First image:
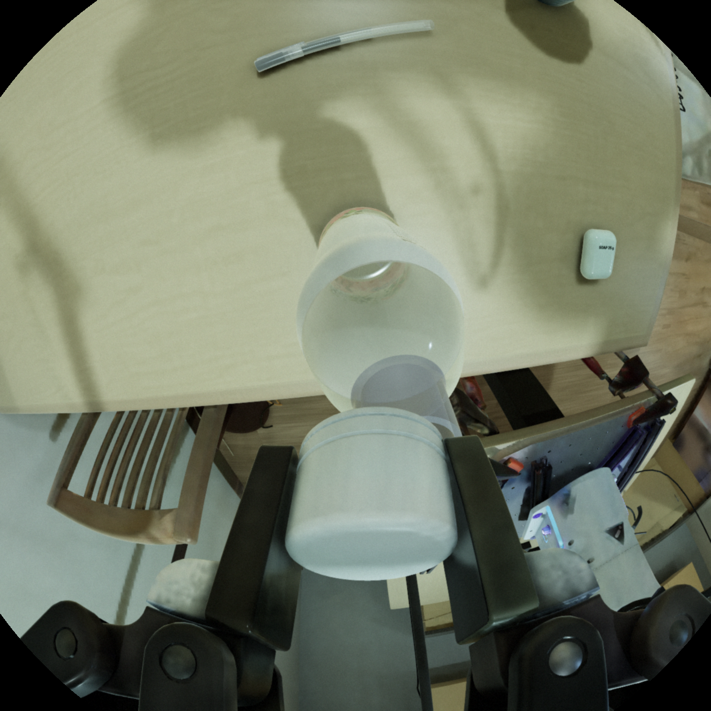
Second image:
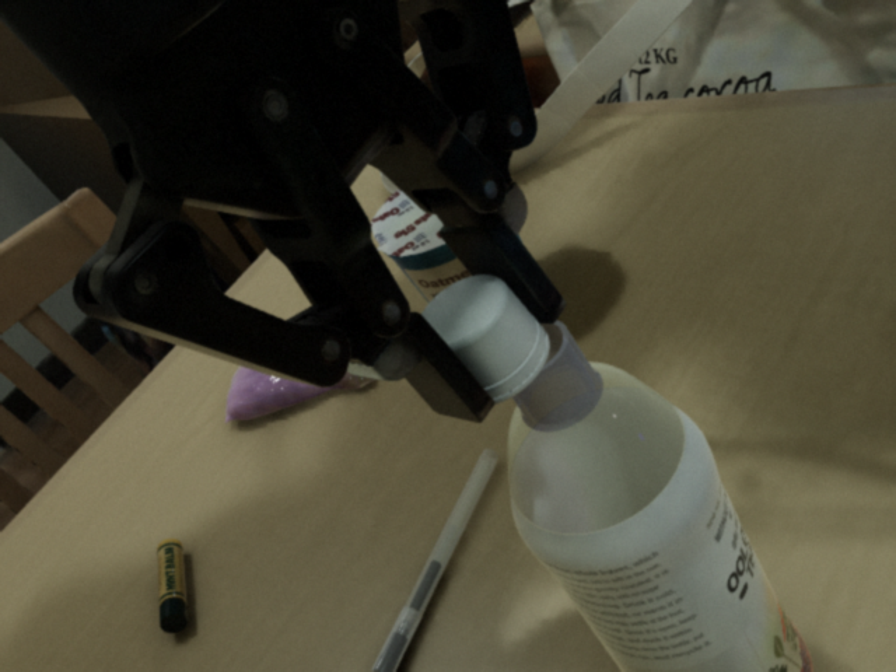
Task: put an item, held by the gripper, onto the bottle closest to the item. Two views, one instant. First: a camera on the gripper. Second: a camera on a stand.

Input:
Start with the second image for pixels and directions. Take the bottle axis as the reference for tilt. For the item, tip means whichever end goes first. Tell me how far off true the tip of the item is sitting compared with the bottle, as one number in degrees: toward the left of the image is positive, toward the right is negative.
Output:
-4°
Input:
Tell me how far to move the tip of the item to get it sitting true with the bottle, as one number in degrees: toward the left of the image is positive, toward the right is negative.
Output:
4°
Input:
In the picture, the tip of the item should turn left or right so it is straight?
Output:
left
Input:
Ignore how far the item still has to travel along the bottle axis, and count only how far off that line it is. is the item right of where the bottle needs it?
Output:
no
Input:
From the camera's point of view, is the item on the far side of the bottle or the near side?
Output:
The near side
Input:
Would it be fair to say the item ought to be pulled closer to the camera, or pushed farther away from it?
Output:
pushed
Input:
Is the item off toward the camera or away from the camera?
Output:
toward the camera
